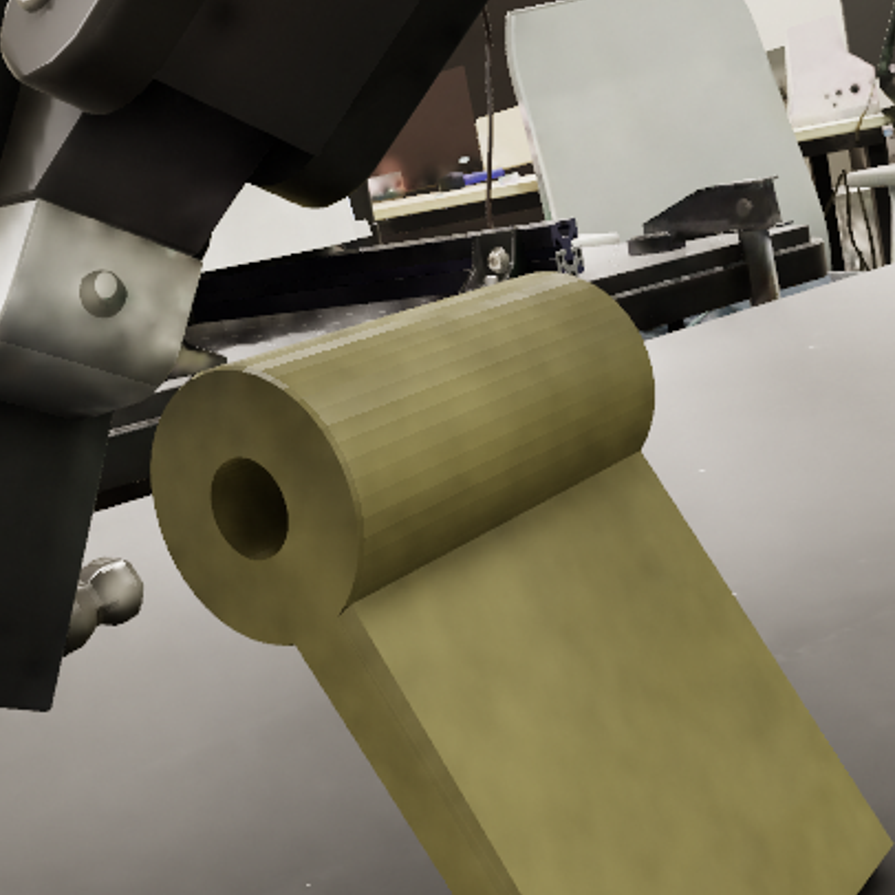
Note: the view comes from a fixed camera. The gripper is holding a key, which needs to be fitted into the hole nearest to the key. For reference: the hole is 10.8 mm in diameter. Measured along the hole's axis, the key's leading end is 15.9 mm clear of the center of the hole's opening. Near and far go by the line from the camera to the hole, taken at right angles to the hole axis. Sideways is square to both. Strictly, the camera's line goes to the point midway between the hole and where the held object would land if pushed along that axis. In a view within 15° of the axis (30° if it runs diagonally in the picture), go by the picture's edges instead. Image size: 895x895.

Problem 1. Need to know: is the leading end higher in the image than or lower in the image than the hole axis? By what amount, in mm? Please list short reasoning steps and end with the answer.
Leading end at (128, 581), hole at (248, 509)
Gap along the axis ≈ 15.9 mm
Pushed straight in, it lands at (250, 528)
Its miss has a component of 18.6 px down in the image
Scale that way ≈ 9.94 px/mm
Offset = 18.6 / 9.94 = 1.9 mm
Answer: lower, 1.9 mm
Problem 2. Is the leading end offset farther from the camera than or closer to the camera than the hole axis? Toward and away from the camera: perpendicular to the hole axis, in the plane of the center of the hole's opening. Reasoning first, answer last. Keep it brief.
Leading end at (128, 581), hole at (248, 509)
Gap along the axis ≈ 15.9 mm
Pushed straight in, it lands at (250, 528)
Its miss has a component of 6.0 px farther from the camera
Scale that way ≈ 6.66 px/mm
Offset = 6.0 / 6.66 = 0.9 mm
Answer: farther
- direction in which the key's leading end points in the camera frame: [0.63, -0.30, 0.72]
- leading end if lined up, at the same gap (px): (126, 559)
